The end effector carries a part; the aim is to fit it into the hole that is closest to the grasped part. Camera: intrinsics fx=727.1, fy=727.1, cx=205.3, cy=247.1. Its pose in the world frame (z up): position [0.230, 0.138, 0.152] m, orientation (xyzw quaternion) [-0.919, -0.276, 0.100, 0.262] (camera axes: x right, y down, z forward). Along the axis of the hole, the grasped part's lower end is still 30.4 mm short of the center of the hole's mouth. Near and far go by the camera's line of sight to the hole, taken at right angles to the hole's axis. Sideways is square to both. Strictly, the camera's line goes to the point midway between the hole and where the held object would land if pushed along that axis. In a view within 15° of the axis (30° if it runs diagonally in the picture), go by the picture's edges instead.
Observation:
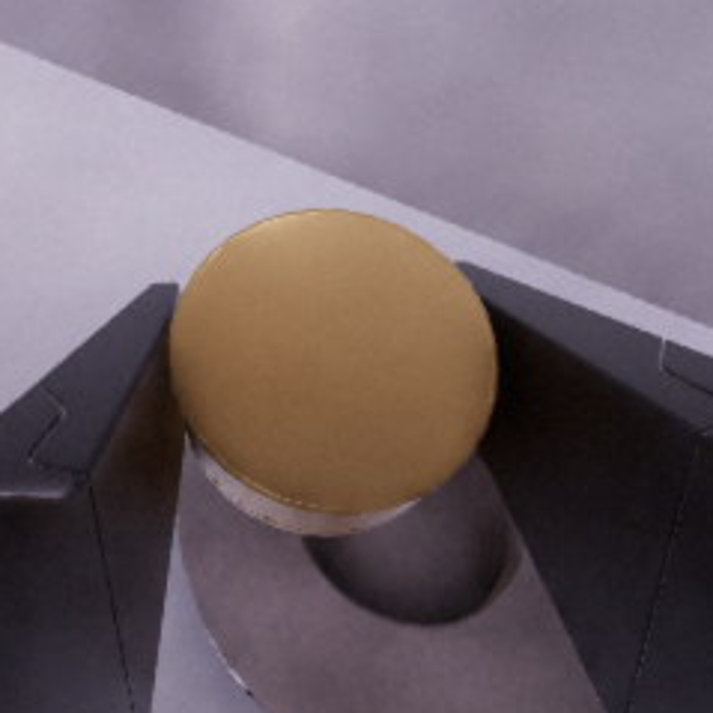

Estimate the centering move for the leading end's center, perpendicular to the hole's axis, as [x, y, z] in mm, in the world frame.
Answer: [18.8, 4.3, 0.0]
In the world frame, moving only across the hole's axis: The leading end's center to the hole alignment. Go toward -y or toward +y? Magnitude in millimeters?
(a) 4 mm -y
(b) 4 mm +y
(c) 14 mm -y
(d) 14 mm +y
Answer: b
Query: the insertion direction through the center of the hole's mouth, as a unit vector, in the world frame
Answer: [0.00, 0.00, -1.00]
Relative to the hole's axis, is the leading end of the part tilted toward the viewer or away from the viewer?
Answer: Away
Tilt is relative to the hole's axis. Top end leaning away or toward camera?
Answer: toward
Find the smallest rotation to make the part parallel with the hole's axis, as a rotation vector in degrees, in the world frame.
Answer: [-6, -2, 0]
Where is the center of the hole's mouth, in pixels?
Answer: (407,498)
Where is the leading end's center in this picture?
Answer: (314,397)
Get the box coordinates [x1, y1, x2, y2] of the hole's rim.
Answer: [291, 392, 527, 624]
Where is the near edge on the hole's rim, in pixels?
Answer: (358,609)
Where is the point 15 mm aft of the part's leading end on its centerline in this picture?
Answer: (323,365)
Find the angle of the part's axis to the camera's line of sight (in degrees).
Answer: 16
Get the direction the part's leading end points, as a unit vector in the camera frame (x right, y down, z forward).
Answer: [0.06, 0.45, 0.89]
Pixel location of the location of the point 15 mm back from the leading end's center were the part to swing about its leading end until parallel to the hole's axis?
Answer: (325,354)
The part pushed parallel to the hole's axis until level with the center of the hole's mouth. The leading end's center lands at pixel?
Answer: (300,459)
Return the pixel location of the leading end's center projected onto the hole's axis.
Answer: (450,444)
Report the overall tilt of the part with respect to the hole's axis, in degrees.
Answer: 6
